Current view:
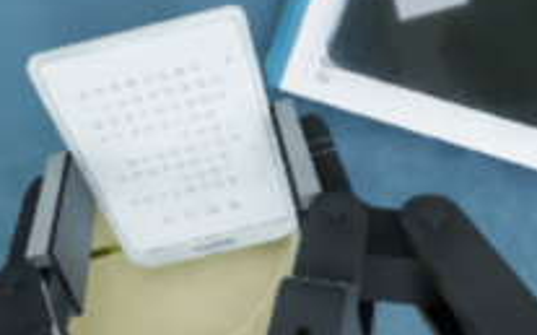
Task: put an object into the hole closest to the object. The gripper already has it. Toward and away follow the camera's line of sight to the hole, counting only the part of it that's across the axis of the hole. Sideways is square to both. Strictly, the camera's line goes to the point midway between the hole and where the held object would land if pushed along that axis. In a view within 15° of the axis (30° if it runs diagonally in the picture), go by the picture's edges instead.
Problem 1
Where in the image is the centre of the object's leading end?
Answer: (216, 249)
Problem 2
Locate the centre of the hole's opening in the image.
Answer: (164, 235)
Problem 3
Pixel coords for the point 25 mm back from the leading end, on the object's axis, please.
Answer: (198, 203)
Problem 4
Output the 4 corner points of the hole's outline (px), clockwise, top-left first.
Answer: (89, 251), (242, 211), (243, 220), (88, 260)
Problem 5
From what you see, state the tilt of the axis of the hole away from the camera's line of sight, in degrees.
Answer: 39°
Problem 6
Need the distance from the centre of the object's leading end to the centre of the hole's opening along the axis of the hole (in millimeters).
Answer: 2.3 mm
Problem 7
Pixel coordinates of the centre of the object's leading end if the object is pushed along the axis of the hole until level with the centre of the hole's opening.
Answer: (218, 253)
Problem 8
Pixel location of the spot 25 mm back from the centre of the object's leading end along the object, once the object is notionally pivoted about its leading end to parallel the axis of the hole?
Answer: (193, 203)
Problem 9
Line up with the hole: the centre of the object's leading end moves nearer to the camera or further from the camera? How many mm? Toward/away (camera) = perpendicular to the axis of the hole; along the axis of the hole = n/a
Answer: Further, 17.6 mm
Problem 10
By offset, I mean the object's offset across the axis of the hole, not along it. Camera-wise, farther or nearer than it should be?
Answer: Nearer
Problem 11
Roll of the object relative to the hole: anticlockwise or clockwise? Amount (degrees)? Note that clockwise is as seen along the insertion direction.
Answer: Anticlockwise, 1°
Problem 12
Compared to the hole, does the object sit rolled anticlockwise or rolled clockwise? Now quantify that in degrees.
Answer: Anticlockwise, 1°
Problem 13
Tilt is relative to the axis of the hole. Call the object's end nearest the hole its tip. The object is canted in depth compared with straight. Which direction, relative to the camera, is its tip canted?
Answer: Away from the camera
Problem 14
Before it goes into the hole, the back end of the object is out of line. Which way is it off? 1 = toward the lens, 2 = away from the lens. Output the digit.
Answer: 1
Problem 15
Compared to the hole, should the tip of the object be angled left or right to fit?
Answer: Right.
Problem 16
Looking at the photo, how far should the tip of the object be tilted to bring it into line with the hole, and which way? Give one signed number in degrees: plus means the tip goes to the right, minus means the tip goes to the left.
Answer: 3°
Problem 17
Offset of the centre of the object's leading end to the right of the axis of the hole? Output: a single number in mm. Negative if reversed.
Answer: 13.0
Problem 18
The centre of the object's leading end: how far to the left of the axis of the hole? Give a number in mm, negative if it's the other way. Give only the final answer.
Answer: -13.0
